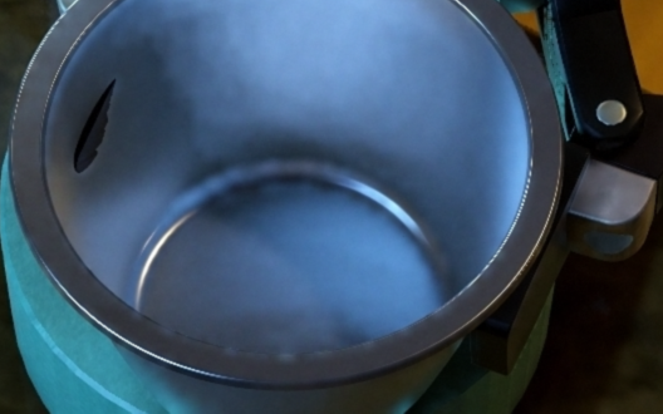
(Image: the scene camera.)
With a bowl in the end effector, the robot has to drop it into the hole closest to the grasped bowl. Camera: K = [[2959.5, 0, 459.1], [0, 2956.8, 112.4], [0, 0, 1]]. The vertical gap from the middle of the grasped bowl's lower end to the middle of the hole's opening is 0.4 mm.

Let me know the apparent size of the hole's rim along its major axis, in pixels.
363 px
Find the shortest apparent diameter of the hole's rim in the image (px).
307 px
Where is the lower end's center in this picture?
(288, 311)
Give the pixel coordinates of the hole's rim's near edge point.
(282, 354)
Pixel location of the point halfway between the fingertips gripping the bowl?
(248, 310)
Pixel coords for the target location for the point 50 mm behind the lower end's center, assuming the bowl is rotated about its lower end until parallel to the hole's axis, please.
(289, 163)
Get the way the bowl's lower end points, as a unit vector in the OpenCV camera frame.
[-0.05, 0.55, 0.84]
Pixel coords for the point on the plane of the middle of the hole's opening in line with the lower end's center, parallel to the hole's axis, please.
(288, 312)
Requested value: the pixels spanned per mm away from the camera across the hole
4.6
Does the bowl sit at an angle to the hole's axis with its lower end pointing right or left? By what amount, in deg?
0°
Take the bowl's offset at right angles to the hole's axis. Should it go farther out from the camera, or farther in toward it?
Farther out from the camera, 25 mm.
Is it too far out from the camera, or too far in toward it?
Too far in toward the camera, 25 mm.
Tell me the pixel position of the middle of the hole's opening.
(282, 194)
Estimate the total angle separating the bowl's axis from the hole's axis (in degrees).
0°
